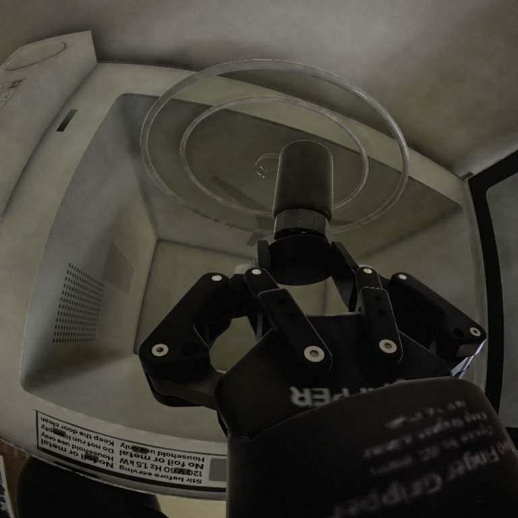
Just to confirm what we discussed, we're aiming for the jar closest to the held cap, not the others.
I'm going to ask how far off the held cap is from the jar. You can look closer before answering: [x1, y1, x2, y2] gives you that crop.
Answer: [230, 180, 340, 290]
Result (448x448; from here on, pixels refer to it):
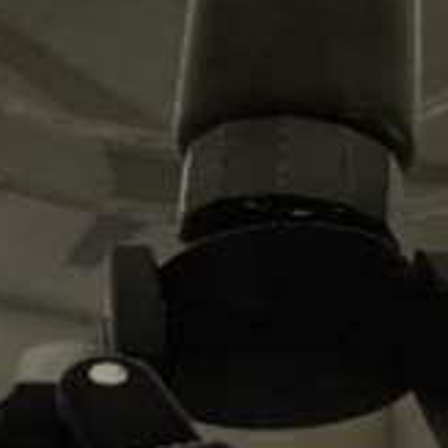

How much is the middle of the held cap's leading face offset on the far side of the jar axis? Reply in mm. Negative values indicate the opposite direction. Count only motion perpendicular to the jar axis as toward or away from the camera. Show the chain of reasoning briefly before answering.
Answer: Leading end at (280, 286), jar at (287, 242)
Gap along the axis ≈ 9.2 mm
Pushed straight on, it lands at (285, 233)
Its miss has a component of 9.5 px toward the camera
Scale that way ≈ 2.43 px/mm
Offset = 9.5 / 2.43 = 3.9 mm
So: -3.9

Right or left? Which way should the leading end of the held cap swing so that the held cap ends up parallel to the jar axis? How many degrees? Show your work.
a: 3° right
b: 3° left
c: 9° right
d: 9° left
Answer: Leading end at (280, 286)
10 mm back along its center line: (285, 344)
If it were straight, that would be at (275, 346)
The difference has a component of 9.7 px right
At about 6.45 px/mm, that's 9.7 / 6.45 = 1.5 mm
Its tail end leans asin(1.5 / 10) = 9° that way, so its leading end points left
So: c

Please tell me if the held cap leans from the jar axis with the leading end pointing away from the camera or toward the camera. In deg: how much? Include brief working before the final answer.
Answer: If it were straight, the held cap would be seen about 69° from end-on
It's seen about 63° from end-on
Its tail end leans 69 - 63 = 6° toward the camera, so its leading end points away from the camera
So: Away, 6°

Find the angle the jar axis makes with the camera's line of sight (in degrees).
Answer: 67°

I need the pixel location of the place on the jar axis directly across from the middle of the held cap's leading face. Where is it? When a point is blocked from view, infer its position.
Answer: (283, 295)
